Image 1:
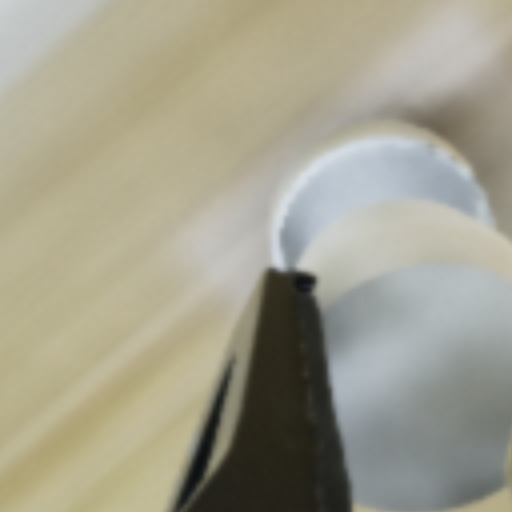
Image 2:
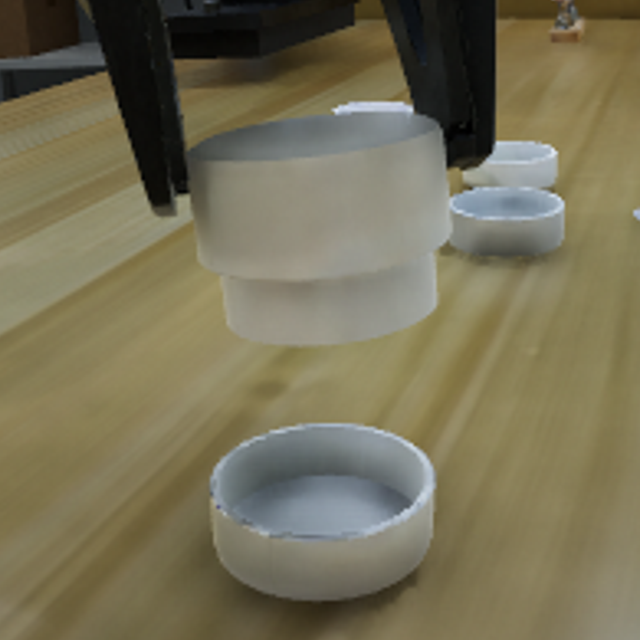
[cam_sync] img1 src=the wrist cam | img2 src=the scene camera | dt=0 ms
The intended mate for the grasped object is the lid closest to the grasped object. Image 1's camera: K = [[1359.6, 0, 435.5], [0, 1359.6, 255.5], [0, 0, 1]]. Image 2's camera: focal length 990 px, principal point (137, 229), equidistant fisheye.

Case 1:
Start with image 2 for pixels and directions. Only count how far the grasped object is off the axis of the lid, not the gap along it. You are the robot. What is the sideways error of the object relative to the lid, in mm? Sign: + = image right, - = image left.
+2.1 mm
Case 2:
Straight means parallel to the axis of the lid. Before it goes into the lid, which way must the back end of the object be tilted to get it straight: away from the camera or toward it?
The back end must be tilted 3.2° toward the camera.
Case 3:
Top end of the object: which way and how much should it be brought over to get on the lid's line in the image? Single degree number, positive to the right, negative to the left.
3.4°
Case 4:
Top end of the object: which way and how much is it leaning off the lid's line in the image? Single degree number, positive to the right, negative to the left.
-3.4°
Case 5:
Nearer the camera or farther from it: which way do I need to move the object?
Farther from it.
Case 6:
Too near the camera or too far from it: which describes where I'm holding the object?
Too near the camera.
